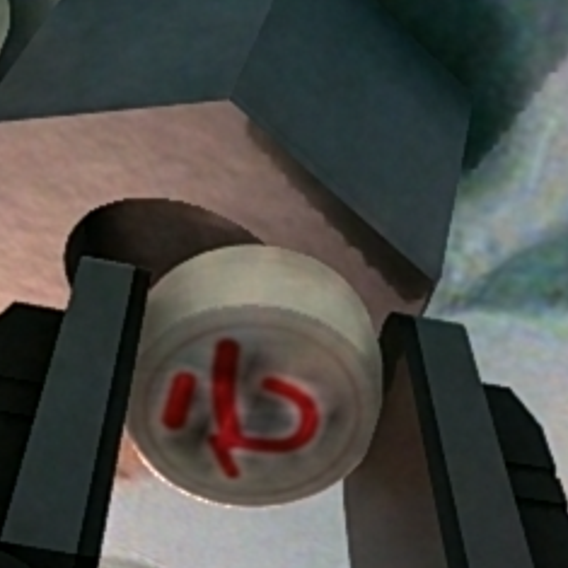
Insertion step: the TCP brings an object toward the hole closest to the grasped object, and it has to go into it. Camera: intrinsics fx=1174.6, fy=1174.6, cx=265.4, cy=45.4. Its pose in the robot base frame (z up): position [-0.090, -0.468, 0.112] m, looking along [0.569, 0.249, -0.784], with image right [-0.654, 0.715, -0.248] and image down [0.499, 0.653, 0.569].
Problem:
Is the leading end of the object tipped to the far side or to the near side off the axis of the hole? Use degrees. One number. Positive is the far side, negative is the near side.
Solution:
+16

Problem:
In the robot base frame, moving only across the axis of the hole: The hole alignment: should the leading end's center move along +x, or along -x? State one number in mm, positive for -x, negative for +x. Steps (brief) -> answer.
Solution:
Move right ≈ -9.0 mm, along [-0.46, 0.89, 0.00]
Move to the far side ≈ 2.4 mm, along [0.89, 0.46, 0.00]
x: -9.0 × -0.46 + 2.4 × 0.89 = 6.3 mm
Answer: -6.3

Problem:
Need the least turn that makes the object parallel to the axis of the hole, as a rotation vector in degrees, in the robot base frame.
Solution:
[2, 19, 0]

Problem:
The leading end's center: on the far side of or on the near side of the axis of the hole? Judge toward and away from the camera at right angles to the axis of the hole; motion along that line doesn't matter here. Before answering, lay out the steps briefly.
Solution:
Leading end at [252, 344], hole at [179, 290]
Gap along the axis ≈ 5.0 mm
Pushed straight in, it lands at [265, 307]
Its miss has a component of 15.2 px to the near side
Scale that way ≈ 6.21 px/mm
Offset = 15.2 / 6.21 = 2.4 mm
Answer: near side

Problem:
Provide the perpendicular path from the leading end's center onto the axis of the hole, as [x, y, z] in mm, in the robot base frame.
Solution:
[6.3, -6.9, 0.0]

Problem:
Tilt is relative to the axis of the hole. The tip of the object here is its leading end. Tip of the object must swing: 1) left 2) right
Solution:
2

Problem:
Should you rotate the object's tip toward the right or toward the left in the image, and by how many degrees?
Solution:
Toward the right, 10°
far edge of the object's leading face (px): [222, 436]
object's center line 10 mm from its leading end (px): [252, 412]
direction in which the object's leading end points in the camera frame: [0.00, -0.40, 0.92]
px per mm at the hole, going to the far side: 6.1
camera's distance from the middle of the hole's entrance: 12.7 cm
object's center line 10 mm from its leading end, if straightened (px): [225, 425]
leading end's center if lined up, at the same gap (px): [164, 326]
